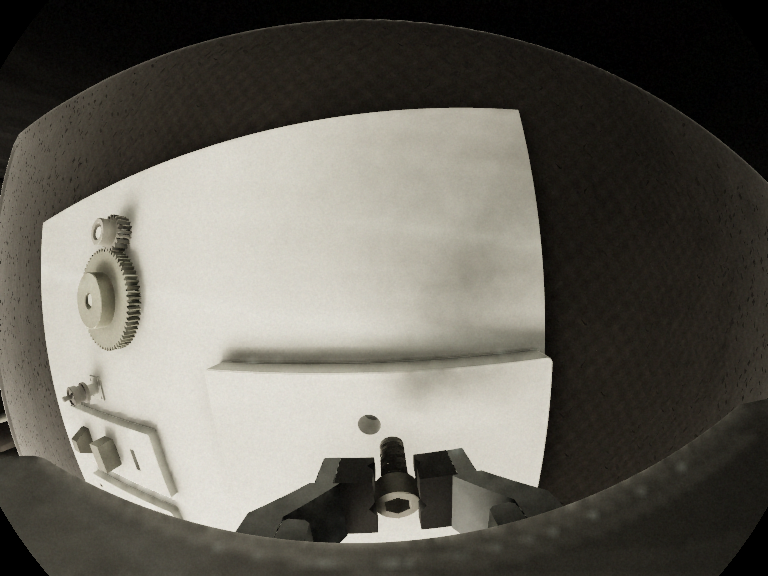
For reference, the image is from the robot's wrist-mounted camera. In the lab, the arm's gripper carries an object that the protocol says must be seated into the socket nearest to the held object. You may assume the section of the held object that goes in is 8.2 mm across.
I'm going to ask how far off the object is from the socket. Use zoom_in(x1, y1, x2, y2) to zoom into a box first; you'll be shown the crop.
zoom_in(340, 390, 460, 510)
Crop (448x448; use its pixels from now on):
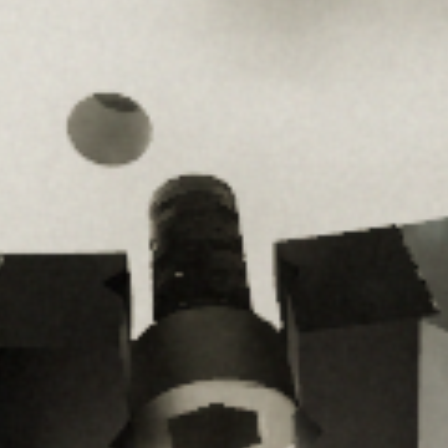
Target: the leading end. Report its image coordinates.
[191, 202]
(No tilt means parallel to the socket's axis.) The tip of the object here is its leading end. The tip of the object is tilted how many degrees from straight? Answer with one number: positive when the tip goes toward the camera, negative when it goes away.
+8°
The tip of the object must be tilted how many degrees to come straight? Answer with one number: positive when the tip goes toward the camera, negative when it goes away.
-8°
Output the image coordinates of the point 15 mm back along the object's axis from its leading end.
[203, 313]
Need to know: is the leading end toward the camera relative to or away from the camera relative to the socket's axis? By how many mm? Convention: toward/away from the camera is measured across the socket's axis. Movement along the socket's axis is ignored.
toward, 2 mm
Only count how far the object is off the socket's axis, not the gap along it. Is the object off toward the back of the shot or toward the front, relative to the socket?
Toward the front
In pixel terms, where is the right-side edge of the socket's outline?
[151, 138]
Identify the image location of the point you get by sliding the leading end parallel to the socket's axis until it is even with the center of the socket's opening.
[200, 127]
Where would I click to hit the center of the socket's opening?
[109, 130]
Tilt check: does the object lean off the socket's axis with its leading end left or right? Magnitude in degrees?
left, 8°
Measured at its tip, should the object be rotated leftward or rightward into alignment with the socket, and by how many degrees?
Rightward, 8°
